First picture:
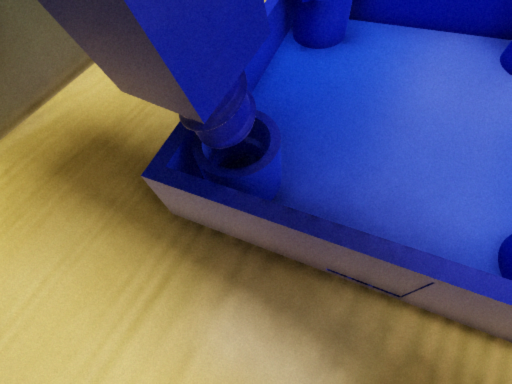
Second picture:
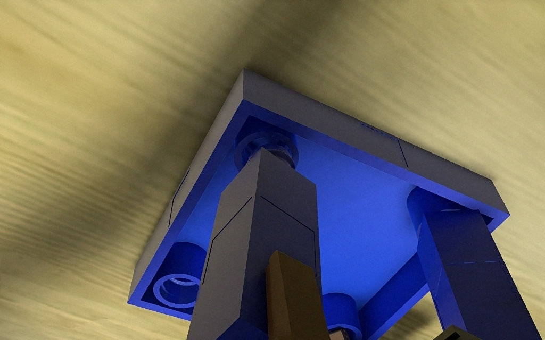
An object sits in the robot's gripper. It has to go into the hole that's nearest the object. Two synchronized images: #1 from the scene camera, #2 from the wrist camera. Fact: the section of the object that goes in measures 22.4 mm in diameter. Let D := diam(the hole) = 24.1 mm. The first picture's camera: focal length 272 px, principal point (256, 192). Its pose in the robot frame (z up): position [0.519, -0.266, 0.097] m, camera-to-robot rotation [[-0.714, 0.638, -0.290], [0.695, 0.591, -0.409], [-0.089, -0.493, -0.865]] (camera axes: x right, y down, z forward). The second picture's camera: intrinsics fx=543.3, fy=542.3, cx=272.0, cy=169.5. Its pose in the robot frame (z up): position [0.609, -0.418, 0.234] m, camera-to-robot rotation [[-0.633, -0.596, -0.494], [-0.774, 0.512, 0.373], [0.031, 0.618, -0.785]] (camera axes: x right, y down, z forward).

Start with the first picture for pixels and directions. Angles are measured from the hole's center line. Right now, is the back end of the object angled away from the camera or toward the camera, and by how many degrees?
Toward the camera, 3 degrees

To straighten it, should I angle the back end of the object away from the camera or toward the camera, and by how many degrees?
Away from the camera, 3 degrees

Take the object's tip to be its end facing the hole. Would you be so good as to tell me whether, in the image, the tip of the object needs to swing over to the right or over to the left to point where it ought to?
It needs to swing 10° over to the left.
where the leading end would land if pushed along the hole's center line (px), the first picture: (229, 136)

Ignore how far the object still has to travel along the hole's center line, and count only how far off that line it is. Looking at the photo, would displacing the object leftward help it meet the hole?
No

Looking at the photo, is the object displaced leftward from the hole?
Yes
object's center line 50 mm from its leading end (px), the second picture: (264, 221)
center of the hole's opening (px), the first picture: (236, 140)

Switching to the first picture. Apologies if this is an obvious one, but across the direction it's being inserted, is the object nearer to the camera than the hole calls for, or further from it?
further

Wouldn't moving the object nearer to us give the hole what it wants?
Yes
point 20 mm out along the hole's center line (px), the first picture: (225, 94)
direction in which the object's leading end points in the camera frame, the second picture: [0.04, -0.49, 0.87]
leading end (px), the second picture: (270, 161)
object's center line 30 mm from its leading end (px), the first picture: (184, 46)
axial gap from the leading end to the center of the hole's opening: 6 mm
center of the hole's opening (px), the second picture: (266, 157)
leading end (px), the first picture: (226, 124)
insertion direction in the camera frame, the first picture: [0.09, 0.49, 0.87]
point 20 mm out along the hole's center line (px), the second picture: (267, 184)
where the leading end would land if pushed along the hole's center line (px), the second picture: (270, 154)

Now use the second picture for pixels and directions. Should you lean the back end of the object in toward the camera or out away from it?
away

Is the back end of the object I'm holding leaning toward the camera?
Yes.

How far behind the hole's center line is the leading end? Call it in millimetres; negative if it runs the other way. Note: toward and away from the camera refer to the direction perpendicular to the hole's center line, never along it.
-2

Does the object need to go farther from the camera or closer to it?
Farther from the camera, by 2 mm.
